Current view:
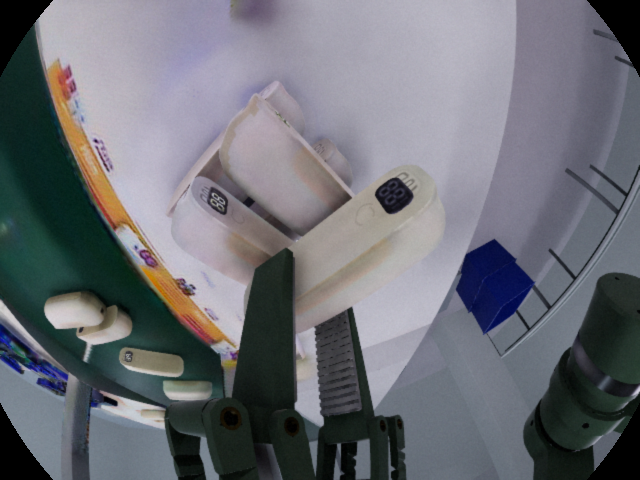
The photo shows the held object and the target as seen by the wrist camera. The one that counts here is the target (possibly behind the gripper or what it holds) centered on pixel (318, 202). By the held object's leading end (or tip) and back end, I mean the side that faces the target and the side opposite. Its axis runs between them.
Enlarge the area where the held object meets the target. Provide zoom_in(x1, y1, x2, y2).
zoom_in(130, 30, 460, 360)
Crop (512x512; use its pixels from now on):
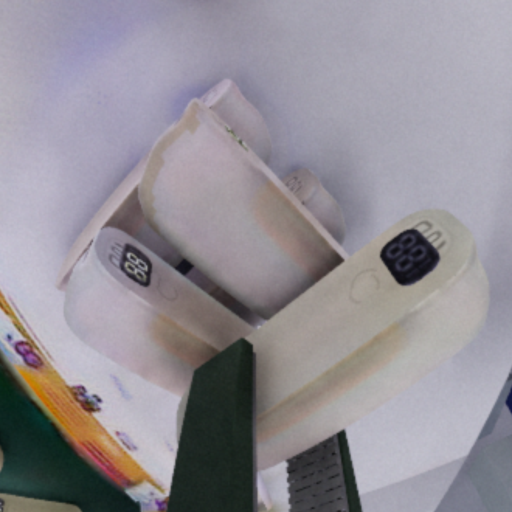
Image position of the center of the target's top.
[292, 268]
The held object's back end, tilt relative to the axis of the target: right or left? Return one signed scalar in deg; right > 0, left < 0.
-3
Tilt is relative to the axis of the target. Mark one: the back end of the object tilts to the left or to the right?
left
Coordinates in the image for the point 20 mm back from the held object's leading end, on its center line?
[329, 367]
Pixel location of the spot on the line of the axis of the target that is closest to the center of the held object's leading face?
[298, 280]
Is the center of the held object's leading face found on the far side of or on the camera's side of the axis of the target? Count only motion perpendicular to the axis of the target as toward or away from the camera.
far side
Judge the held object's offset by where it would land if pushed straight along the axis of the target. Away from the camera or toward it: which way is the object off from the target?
away
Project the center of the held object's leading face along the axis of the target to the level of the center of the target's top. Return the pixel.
[308, 312]
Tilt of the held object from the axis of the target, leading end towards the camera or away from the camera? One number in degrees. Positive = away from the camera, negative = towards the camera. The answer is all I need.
1
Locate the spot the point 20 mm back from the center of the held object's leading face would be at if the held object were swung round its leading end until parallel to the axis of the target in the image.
[333, 367]
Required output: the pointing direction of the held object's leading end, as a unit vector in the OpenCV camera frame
[-0.19, -0.65, 0.74]
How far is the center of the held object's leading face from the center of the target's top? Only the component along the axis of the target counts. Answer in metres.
0.007 m
